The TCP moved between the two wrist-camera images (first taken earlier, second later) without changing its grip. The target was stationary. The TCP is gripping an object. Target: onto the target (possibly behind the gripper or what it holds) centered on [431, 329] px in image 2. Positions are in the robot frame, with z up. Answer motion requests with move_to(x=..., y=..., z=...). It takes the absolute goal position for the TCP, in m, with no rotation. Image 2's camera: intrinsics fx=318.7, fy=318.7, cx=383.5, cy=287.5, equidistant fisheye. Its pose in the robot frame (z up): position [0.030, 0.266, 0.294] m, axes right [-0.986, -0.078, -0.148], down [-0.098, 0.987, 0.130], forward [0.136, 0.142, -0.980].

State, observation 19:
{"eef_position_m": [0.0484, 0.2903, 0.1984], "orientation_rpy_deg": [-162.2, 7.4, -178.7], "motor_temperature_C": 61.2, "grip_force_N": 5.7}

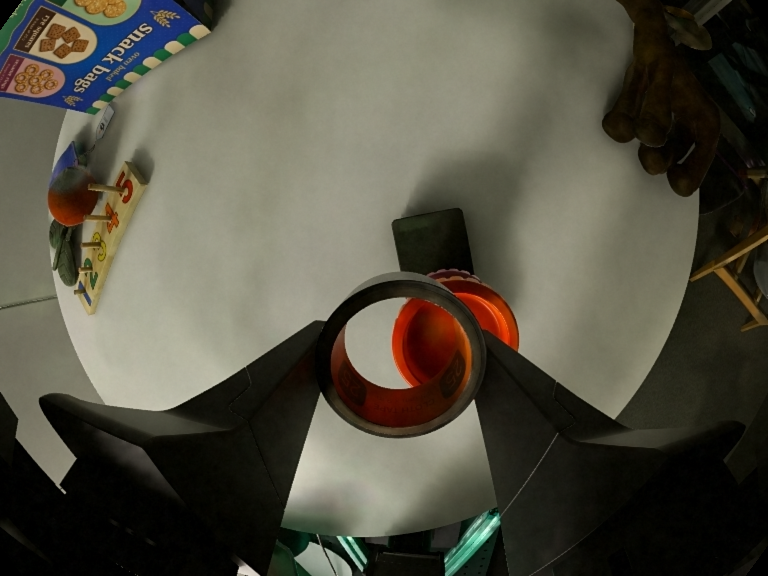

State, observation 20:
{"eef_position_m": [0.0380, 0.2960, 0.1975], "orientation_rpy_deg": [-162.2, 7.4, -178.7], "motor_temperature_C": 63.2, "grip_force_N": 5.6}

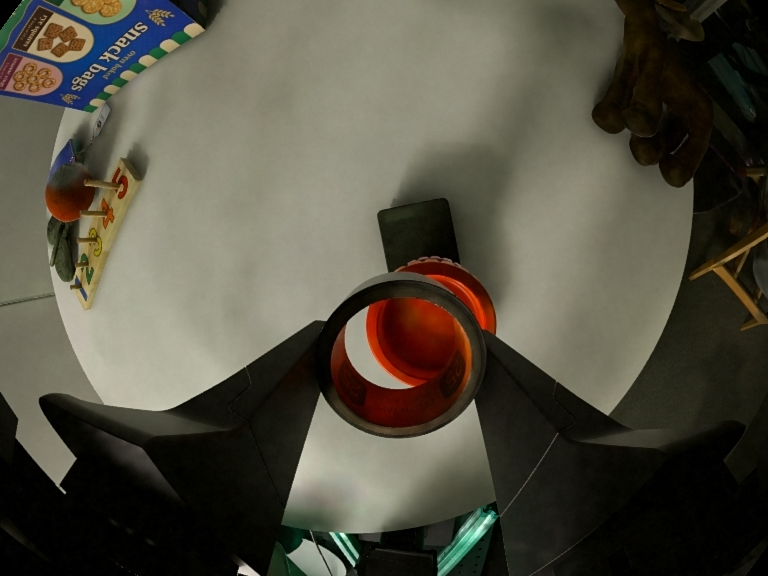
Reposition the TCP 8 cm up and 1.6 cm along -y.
move_to(x=0.0380, y=0.2800, z=0.2775)
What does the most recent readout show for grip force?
5.6 N
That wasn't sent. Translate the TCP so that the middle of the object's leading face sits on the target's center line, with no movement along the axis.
move_to(x=0.0277, y=0.2945, z=0.1975)
